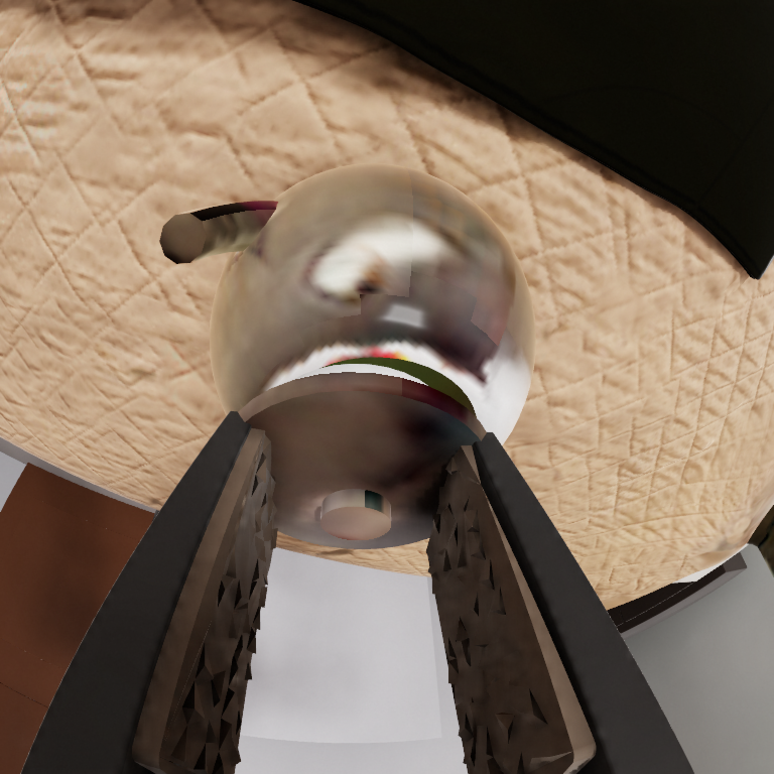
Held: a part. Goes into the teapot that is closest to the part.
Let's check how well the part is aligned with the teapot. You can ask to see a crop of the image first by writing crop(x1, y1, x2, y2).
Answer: crop(130, 180, 610, 660)
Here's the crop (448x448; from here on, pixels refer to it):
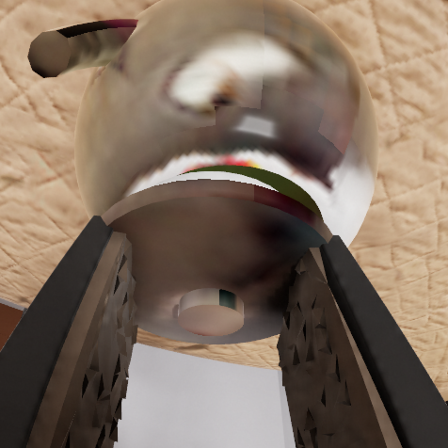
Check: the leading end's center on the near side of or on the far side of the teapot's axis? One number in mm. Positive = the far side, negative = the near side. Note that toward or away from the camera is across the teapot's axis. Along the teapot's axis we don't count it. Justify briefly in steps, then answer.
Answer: Leading end at [213, 243], teapot at [228, 244]
Gap along the axis ≈ 1.6 mm
Pushed straight in, it lands at [213, 237]
Its miss has a component of 7.4 px to the near side
Scale that way ≈ 3.37 px/mm
Offset = 7.4 / 3.37 = 2.2 mm
=> -2.2
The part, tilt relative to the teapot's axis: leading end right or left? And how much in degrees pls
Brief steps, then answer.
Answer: Leading end at [213, 243]
10 mm back along its center line: [211, 285]
If it were straight, that would be at [212, 284]
The difference has a component of 0.8 px left
At about 5.64 px/mm, that's 0.8 / 5.64 = 0.1 mm
Its rear end leans asin(0.1 / 10) = 1° that way, so its leading end points right
=> Right, 1°
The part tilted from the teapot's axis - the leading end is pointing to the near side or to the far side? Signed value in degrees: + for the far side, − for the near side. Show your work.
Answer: Leading end at [213, 243]
10 mm back along its center line: [211, 285]
If it were straight, that would be at [212, 284]
The difference has a component of 0.6 px to the far side
At about 3.28 px/mm, that's 0.6 / 3.28 = 0.2 mm
Its rear end leans asin(0.2 / 10) = 1° that way, so its leading end points to the near side
=> -1
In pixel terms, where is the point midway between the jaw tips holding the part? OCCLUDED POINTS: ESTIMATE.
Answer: [211, 295]
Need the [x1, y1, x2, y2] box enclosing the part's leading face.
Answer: [125, 171, 303, 292]
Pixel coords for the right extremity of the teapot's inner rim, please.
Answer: [323, 243]
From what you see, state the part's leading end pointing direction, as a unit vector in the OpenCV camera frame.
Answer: [-0.02, -0.65, 0.76]
